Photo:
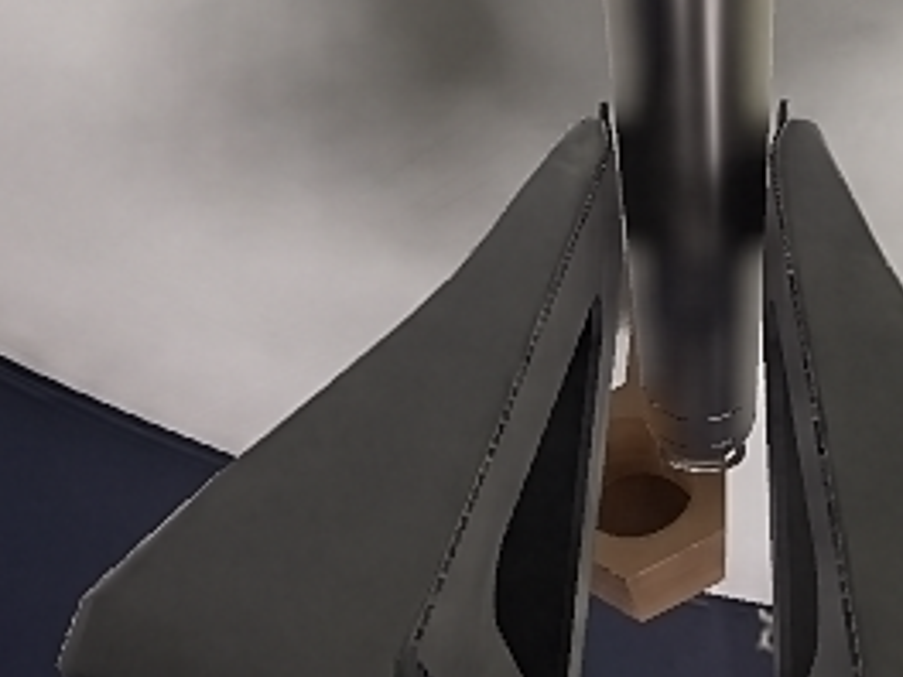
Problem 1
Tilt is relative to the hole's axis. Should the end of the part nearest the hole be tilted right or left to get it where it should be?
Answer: right
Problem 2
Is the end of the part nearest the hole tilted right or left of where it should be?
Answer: left
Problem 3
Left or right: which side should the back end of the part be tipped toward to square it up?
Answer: Left
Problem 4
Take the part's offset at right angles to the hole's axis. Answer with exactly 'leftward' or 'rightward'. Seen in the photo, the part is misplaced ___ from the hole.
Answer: rightward
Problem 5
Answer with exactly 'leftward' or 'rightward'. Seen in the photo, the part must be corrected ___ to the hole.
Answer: leftward
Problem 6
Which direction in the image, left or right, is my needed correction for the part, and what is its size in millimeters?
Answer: Left, 11 mm
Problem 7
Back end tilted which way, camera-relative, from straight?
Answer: Away from the camera.
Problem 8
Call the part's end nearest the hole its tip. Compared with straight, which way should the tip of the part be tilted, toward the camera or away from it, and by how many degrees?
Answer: Away from the camera, 10°
